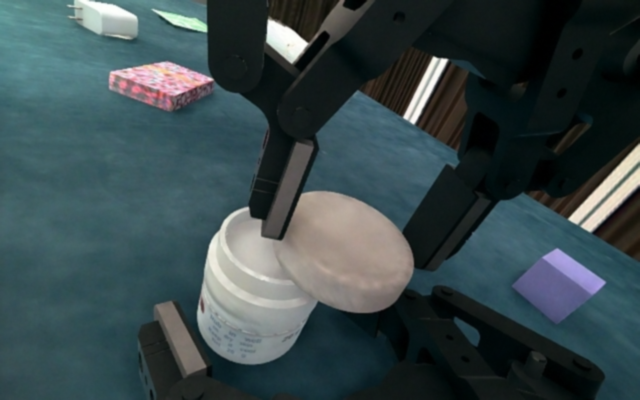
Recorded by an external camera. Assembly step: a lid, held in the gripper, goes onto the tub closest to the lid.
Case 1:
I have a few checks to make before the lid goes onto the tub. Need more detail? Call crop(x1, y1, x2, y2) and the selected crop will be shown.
crop(60, 70, 390, 400)
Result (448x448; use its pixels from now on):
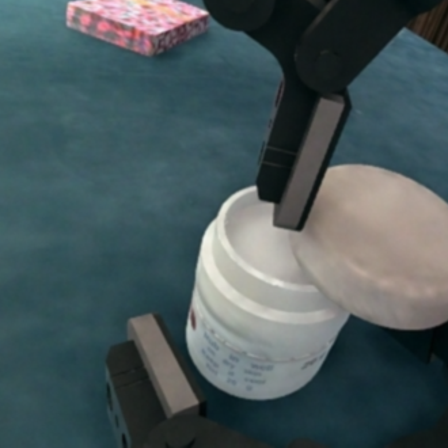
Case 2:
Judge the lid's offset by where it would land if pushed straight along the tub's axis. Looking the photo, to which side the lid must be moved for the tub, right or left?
Left
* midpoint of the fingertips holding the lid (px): (395, 222)
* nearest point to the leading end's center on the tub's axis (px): (297, 226)
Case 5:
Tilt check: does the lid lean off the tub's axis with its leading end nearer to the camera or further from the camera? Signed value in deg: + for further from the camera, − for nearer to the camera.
1
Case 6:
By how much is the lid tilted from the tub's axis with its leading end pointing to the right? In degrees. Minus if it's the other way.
-1
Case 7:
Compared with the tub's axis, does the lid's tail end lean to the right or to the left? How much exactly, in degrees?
right, 1°
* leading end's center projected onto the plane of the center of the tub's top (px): (376, 253)
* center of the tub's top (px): (295, 230)
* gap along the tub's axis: 1.8 mm
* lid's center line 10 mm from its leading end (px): (392, 224)
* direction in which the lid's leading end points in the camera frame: [-0.34, 0.79, 0.51]
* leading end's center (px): (379, 249)
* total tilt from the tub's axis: 1°
